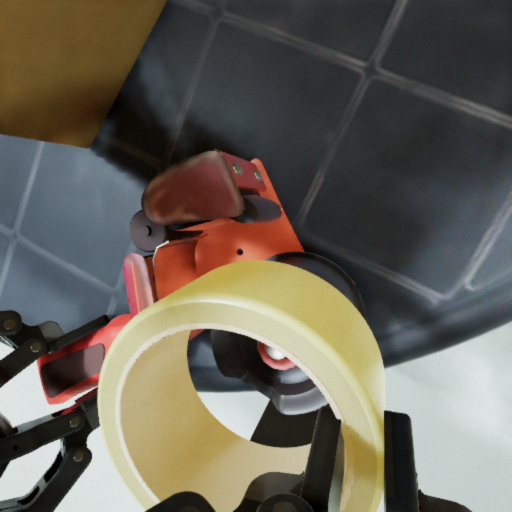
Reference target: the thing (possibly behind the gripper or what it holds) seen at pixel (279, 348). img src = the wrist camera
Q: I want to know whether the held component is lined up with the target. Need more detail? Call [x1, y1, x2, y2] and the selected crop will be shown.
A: [130, 212, 430, 512]
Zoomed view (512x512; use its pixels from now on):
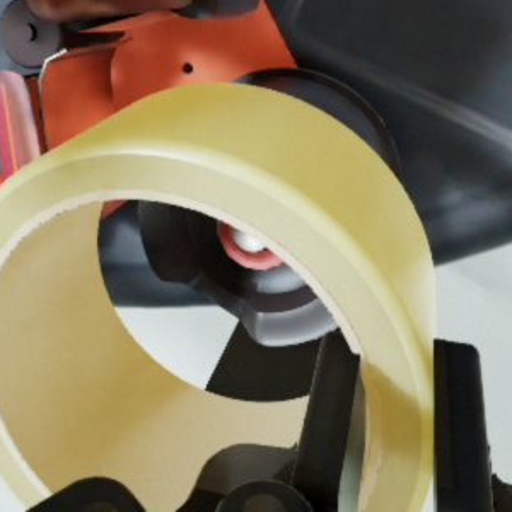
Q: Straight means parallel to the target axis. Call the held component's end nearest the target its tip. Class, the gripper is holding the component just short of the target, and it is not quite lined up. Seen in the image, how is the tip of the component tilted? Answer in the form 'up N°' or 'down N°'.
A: up 5°
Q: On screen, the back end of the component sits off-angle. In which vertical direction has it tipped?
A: Down
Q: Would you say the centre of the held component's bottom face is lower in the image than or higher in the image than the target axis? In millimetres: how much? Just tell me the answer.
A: lower, 3 mm
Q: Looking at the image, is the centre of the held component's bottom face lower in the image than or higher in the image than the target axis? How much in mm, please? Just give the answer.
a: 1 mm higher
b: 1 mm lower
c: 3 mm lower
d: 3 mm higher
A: c
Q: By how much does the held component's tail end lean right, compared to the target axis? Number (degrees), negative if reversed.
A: -2
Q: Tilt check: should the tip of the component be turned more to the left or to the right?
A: left
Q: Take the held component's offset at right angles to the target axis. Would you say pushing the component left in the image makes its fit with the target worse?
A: Yes
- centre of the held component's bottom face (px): [232, 268]
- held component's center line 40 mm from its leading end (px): [175, 365]
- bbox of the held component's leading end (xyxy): [64, 81, 434, 437]
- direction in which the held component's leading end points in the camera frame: [0.30, -0.20, 0.93]
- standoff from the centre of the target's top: 19 mm
